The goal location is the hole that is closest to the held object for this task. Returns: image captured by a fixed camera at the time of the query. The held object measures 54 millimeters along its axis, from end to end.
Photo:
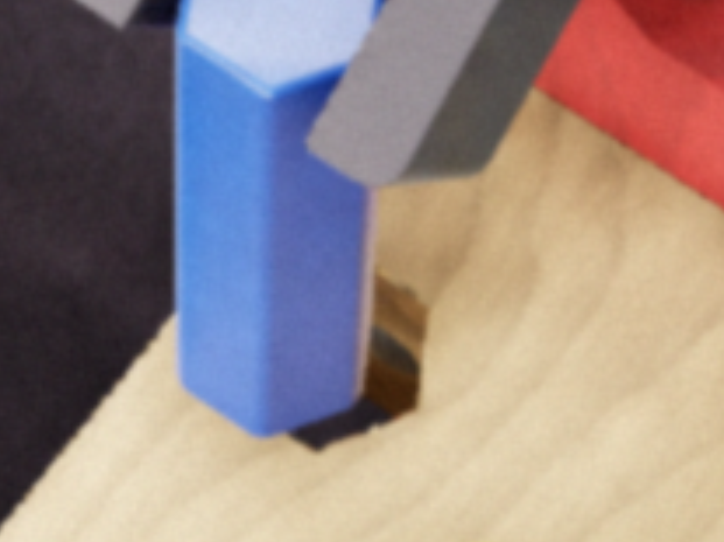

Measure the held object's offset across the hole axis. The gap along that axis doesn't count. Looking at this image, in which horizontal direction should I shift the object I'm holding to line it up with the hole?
To the right.
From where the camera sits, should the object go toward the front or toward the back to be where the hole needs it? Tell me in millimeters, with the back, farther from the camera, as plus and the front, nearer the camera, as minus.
+1 mm
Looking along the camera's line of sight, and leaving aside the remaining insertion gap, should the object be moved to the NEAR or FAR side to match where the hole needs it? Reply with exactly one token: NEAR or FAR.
FAR
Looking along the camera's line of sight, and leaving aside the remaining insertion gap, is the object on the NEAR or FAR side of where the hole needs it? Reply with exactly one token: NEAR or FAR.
NEAR
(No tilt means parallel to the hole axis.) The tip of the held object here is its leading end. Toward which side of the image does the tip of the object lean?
Left
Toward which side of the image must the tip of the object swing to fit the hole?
Right
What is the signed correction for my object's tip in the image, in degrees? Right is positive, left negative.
3.3°
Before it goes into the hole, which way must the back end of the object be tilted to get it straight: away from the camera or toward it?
The back end must be tilted 5.4° toward the camera.
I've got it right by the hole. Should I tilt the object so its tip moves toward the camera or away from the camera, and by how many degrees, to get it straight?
Tip away from the camera, 5.4°
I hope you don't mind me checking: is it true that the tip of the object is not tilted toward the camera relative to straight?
No
